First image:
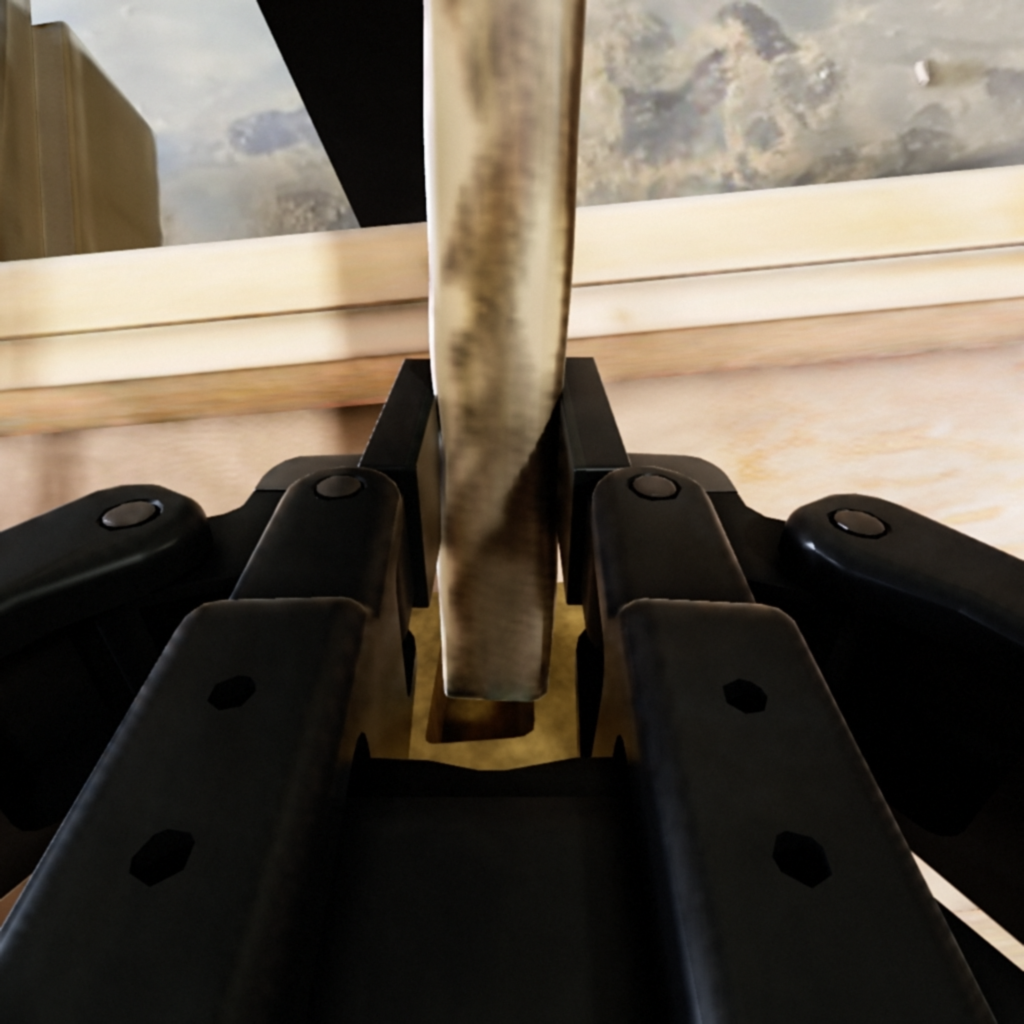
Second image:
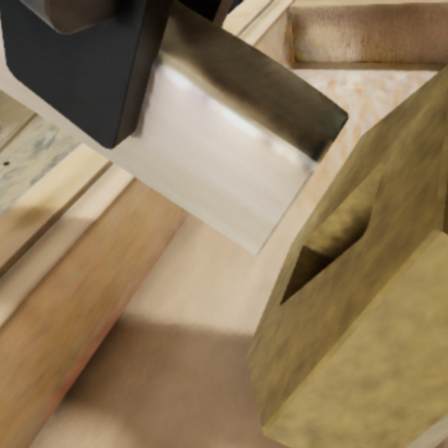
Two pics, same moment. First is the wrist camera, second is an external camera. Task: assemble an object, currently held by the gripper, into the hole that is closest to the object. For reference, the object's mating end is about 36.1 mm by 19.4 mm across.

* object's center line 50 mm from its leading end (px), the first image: [506, 395]
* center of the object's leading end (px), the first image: [502, 642]
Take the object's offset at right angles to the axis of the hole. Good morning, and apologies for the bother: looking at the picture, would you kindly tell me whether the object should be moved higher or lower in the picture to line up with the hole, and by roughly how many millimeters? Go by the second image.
Lower, by 6.3 mm
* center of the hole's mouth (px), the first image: [483, 673]
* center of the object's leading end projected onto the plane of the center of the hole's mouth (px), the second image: [340, 215]
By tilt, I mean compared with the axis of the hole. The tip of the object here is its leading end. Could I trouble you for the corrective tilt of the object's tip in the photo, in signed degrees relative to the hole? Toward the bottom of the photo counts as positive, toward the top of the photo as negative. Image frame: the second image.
-4°
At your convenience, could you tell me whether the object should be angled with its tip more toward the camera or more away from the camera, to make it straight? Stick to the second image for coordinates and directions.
Away
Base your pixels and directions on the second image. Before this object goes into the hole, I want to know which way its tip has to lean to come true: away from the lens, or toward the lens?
Away from the lens
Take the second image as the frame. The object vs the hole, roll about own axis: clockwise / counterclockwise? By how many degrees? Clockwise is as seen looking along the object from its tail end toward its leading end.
clockwise, 3°
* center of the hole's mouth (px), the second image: [326, 240]
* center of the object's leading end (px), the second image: [300, 192]
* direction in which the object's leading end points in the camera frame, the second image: [0.84, 0.55, 0.07]
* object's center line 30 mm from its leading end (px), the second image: [183, 114]
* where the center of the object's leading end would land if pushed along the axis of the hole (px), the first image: [507, 683]
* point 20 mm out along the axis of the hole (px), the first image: [472, 594]
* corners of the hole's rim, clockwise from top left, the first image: [444, 625], [531, 619], [536, 736], [422, 744]
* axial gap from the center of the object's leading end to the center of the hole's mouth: 10.5 mm
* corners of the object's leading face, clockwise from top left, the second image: [356, 106], [317, 167], [256, 257], [289, 206]
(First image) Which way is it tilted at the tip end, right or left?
left
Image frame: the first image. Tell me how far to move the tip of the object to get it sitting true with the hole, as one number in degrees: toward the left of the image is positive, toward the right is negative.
-7°
